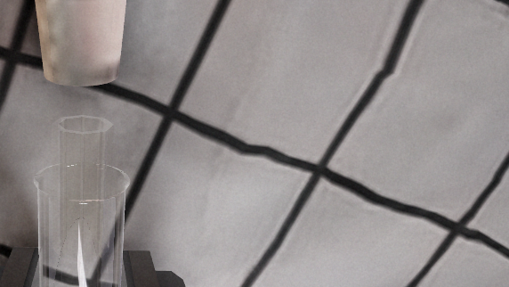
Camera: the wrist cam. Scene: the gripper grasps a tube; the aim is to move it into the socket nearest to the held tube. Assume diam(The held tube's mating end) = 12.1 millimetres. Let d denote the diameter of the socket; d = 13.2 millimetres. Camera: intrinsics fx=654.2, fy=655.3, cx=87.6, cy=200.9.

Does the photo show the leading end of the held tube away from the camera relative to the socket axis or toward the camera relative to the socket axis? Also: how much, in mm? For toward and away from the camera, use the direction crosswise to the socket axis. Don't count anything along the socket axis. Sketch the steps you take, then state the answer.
Leading end at [82, 124], socket at [81, 76]
Gap along the axis ≈ 10.5 mm
Pushed straight in, it lands at [82, 74]
Its miss has a component of 2.1 px away from the camera
Scale that way ≈ 1.32 px/mm
Offset = 2.1 / 1.32 = 1.6 mm
Answer: away, 1.6 mm

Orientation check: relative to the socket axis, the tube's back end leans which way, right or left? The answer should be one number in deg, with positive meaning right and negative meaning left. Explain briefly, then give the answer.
Leading end at [82, 124]
30 mm back along its center line: [80, 250]
If it were straight, that would be at [83, 248]
The difference has a component of 2.9 px left
At about 4.37 px/mm, that's 2.9 / 4.37 = 0.7 mm
Its back end leans asin(0.7 / 30) = 1° that way, so its leading end points right
Answer: -1

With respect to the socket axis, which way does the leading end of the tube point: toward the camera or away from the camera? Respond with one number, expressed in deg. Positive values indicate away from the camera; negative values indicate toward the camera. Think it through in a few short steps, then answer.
Leading end at [82, 124]
30 mm back along its center line: [80, 250]
If it were straight, that would be at [83, 248]
The difference has a component of 1.5 px toward the camera
At about 2.2 px/mm, that's 1.5 / 2.2 = 0.7 mm
Its back end leans asin(0.7 / 30) = 1° that way, so its leading end points away from the camera
Answer: 1

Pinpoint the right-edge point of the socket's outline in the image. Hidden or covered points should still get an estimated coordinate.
[114, 76]

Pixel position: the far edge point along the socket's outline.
[81, 68]

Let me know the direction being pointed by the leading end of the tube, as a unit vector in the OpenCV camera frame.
[0.02, -0.91, -0.42]
